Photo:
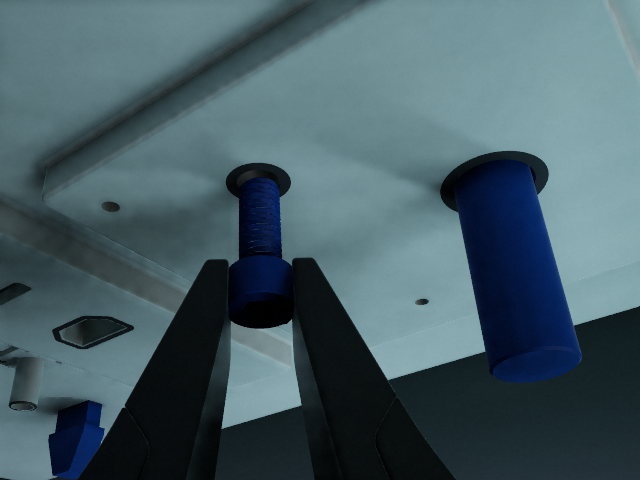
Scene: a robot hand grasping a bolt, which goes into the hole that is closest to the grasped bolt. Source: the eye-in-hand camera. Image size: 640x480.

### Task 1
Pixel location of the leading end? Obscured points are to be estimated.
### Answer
(259, 190)

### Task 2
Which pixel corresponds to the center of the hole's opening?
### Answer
(258, 183)

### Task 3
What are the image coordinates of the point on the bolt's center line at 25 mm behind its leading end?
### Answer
(261, 295)

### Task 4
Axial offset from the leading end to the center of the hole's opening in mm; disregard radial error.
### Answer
1.7 mm

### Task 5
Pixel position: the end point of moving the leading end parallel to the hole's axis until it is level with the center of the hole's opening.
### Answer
(259, 183)

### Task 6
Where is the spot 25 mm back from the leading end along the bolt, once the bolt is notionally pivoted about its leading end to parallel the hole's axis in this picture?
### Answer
(260, 301)

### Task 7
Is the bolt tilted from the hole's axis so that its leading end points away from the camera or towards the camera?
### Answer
Away

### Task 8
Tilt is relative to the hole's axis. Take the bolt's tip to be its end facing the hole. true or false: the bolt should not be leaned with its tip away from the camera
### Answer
true

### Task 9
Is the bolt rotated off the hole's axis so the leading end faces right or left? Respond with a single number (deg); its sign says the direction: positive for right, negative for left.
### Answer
0

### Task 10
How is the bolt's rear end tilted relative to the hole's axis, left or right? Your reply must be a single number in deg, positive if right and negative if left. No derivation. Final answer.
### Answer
0
